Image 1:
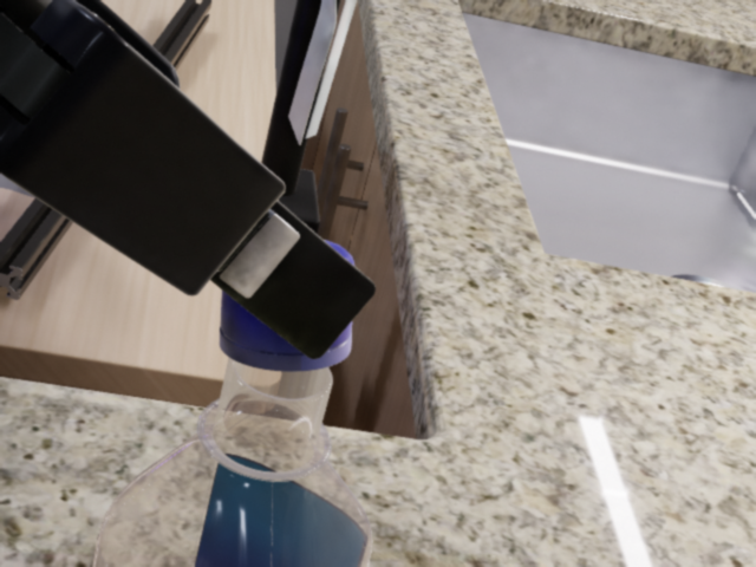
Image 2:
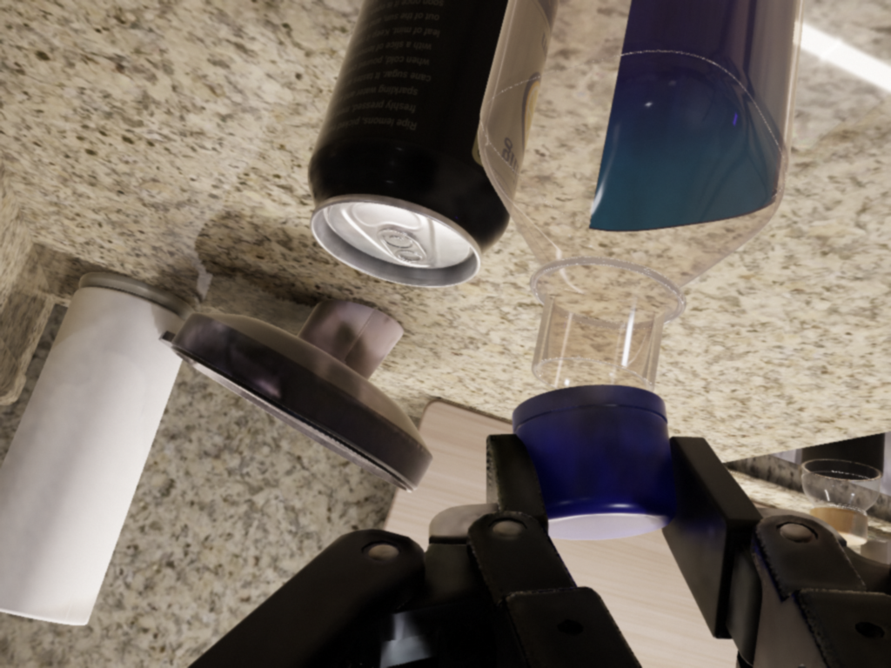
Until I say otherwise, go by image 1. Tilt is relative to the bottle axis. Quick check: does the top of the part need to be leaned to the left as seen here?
No.
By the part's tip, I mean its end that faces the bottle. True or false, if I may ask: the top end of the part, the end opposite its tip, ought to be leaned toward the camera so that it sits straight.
True
